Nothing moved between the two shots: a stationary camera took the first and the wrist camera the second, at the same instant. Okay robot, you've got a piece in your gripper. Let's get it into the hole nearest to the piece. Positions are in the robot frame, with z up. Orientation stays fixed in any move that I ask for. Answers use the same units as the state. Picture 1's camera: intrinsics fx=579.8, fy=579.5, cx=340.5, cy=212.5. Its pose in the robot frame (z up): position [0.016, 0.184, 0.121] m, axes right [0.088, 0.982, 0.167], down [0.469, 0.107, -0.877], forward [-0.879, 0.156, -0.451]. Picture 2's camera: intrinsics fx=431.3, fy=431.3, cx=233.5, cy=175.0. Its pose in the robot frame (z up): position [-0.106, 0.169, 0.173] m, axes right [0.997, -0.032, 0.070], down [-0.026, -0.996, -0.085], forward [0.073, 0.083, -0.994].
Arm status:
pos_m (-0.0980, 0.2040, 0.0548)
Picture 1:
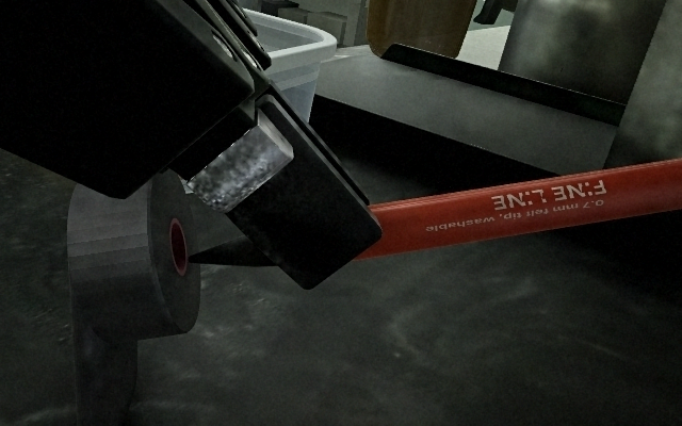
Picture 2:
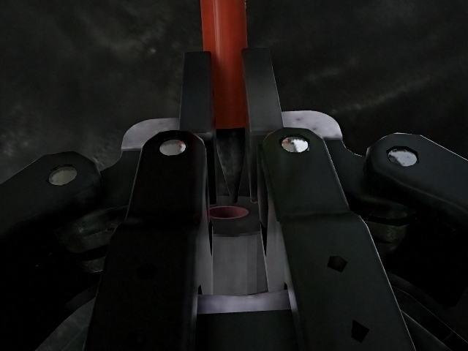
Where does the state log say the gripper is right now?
(-0.0980, 0.2040, 0.0548)
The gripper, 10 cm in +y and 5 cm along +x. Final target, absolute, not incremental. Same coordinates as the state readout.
(-0.0480, 0.3040, 0.0548)
